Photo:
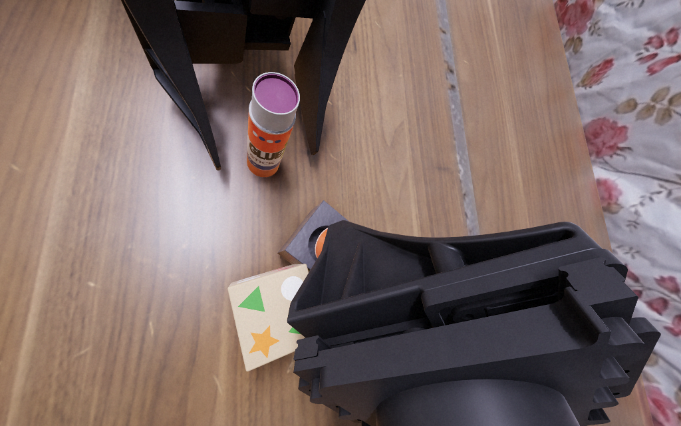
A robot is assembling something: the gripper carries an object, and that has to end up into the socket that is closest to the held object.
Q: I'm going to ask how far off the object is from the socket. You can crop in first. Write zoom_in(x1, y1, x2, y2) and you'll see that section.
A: zoom_in(290, 190, 390, 290)
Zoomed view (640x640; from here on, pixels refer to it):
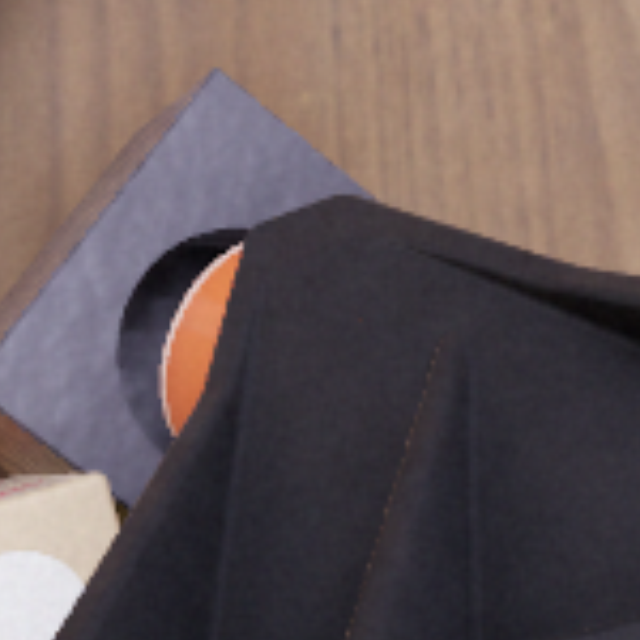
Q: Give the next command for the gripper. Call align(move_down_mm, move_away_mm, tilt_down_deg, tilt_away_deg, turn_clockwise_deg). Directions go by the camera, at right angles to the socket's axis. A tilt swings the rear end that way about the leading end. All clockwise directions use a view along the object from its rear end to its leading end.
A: align(-0.8, 0.3, -24, -17, 0)
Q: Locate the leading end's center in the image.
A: (264, 355)
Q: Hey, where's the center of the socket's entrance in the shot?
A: (241, 353)
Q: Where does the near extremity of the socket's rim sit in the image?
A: (120, 383)
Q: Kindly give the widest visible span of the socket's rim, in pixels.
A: 255
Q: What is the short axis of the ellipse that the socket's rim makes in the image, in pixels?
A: 241
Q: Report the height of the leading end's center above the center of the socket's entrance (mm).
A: 8
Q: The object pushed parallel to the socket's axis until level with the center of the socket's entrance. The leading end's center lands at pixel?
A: (240, 360)
